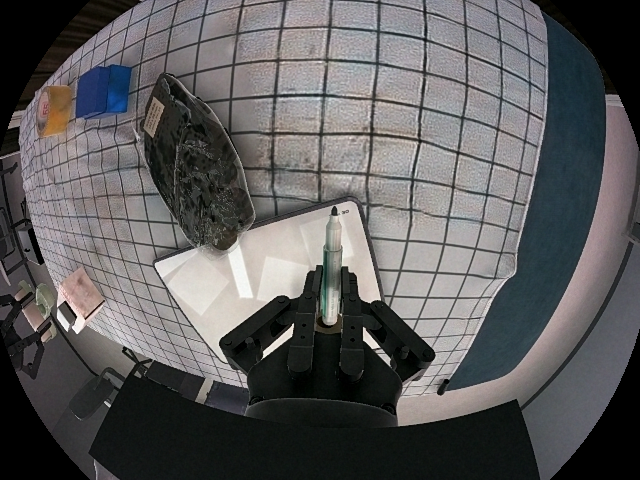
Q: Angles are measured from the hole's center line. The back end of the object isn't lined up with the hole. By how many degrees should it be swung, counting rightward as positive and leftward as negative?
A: +4°
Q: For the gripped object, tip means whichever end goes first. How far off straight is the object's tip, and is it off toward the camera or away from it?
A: 6°, away from the camera
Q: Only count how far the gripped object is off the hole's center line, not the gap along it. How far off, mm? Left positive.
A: -3.6 mm
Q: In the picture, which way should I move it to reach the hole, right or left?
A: left
